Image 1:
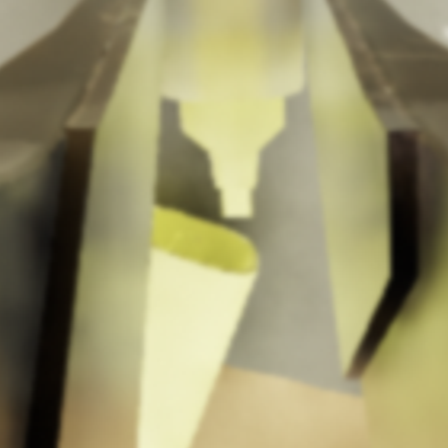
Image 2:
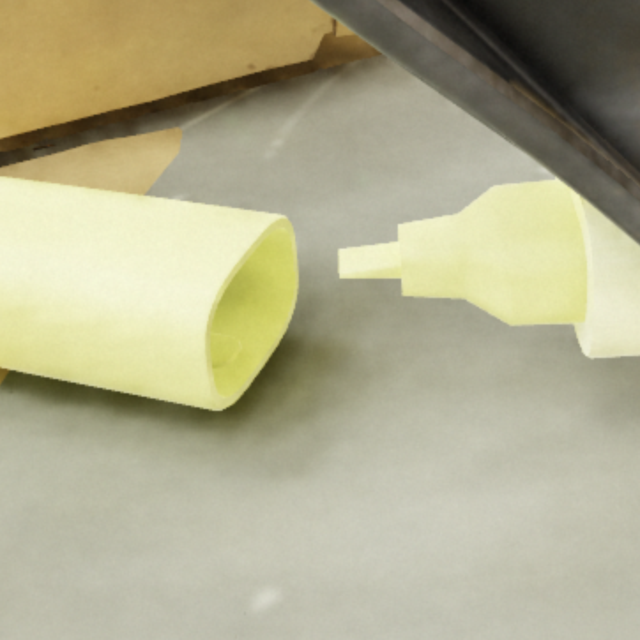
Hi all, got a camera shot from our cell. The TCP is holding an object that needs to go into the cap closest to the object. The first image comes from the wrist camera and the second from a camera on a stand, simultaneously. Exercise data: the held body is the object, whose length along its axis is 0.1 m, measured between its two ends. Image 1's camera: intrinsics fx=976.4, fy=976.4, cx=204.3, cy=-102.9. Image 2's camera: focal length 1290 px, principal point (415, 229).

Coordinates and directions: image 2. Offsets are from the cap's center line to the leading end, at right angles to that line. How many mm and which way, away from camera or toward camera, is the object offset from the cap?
9 mm toward the camera.

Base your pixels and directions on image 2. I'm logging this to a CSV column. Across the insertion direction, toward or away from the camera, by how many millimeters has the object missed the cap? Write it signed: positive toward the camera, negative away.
9

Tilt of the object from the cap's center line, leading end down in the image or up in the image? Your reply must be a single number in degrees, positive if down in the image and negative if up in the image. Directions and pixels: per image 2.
13

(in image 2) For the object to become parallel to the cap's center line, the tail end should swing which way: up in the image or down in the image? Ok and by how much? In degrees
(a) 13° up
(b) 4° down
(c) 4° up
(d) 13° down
d

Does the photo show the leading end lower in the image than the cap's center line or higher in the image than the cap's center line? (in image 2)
higher

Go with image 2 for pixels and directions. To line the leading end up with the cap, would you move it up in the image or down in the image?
down

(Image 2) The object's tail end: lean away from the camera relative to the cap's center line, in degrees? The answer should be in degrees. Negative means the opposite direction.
17

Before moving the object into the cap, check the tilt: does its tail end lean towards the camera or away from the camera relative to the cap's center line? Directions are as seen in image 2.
away
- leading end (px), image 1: (237, 215)
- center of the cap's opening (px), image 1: (195, 238)
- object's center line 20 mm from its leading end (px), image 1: (231, 100)
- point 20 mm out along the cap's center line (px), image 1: (231, 137)
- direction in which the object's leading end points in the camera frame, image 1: [0.05, 0.98, 0.17]
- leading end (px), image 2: (339, 263)
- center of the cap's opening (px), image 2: (255, 310)
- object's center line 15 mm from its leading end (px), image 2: (491, 254)
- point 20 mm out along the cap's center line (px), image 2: (433, 340)
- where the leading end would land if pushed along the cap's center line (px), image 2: (230, 247)
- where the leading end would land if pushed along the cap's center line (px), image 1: (214, 277)

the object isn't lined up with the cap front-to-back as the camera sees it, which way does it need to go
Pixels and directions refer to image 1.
back, away from the camera

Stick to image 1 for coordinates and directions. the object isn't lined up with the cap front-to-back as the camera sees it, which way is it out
forward, toward the camera
